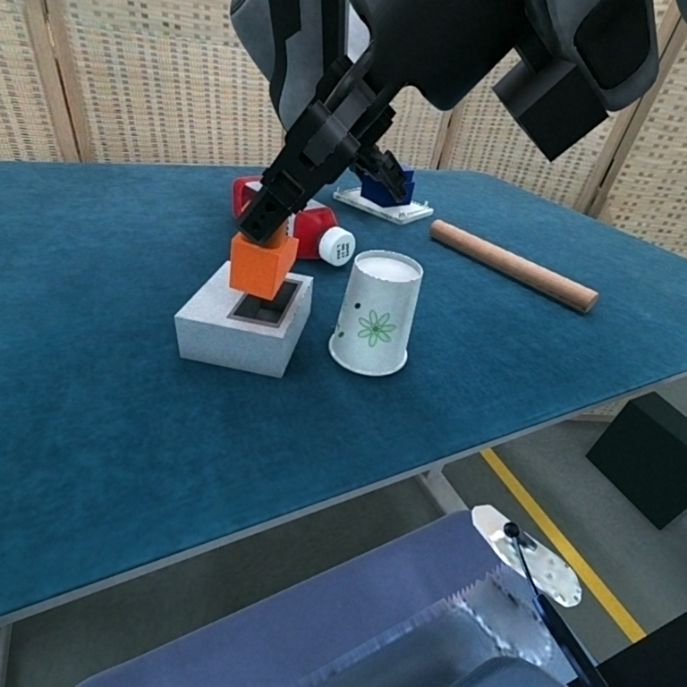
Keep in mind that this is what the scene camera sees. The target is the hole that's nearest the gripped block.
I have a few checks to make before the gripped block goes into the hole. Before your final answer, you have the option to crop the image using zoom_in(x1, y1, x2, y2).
zoom_in(200, 210, 360, 370)
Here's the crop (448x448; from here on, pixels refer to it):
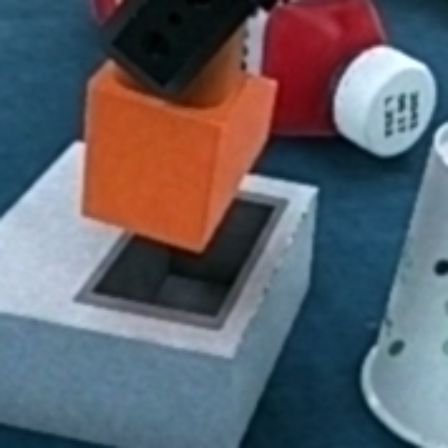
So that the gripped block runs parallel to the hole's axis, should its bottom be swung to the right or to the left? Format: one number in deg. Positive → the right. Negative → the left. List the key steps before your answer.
Bottom at (180,173)
20 mm back along its center line: (189,110)
If it were straight, that would be at (181,106)
The difference has a component of 7.7 px to the right
At about 3.87 px/mm, that's 7.7 / 3.87 = 2.0 mm
Its top leans asin(2.0 / 20) = 6° that way, so its bottom points to the left
Answer: 6
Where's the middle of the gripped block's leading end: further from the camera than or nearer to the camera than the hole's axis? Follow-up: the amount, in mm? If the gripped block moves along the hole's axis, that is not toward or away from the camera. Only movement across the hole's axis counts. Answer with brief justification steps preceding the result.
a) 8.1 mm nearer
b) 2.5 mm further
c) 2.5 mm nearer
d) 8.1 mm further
Bottom at (180,173), hole at (190,245)
Gap along the axis ≈ 27.9 mm
Pushed straight in, it lands at (179,259)
Its miss has a component of 14.5 px nearer to the camera
Scale that way ≈ 1.78 px/mm
Offset = 14.5 / 1.78 = 8.1 mm
Answer: a
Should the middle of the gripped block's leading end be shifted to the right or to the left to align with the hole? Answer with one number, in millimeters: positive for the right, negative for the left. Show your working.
Bottom at (180,173), hole at (190,245)
Gap along the axis ≈ 27.9 mm
Pushed straight in, it lands at (179,259)
Its miss has a component of 10.9 px to the left
Scale that way ≈ 3.48 px/mm
Offset = 10.9 / 3.48 = 3.1 mm
Answer: 3.1
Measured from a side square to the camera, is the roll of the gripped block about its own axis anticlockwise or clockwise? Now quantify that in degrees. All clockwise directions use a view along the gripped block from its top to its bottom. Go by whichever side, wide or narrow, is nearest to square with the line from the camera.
Clockwise, 15°
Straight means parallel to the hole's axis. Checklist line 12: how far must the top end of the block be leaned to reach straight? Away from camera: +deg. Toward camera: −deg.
6°
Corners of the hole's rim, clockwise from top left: (169,185), (277,205), (215,317), (89,292)
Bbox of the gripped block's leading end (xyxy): [78, 105, 267, 253]
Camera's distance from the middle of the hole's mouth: 33.8 cm
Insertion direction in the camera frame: [-0.13, 0.79, 0.60]
